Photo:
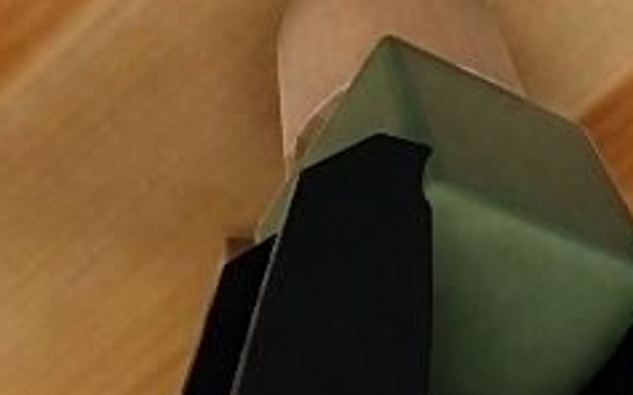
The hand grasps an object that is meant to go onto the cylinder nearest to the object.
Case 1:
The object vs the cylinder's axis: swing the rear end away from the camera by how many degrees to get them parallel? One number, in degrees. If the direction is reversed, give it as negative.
0
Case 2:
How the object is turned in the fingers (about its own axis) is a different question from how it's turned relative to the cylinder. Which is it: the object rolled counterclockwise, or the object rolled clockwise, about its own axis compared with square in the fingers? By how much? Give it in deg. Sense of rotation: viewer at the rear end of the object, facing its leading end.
Clockwise, 10 deg
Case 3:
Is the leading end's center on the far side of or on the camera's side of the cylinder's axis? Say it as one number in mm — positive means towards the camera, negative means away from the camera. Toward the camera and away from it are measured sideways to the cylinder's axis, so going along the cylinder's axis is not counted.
0
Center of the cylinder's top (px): (418, 175)
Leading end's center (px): (422, 179)
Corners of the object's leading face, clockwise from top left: (385, 25), (590, 126), (452, 308), (249, 233)
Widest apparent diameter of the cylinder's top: 260 px
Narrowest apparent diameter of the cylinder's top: 207 px
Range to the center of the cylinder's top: 12.9 cm
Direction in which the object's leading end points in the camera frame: [-0.24, -0.53, 0.81]
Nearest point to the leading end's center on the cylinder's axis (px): (419, 181)
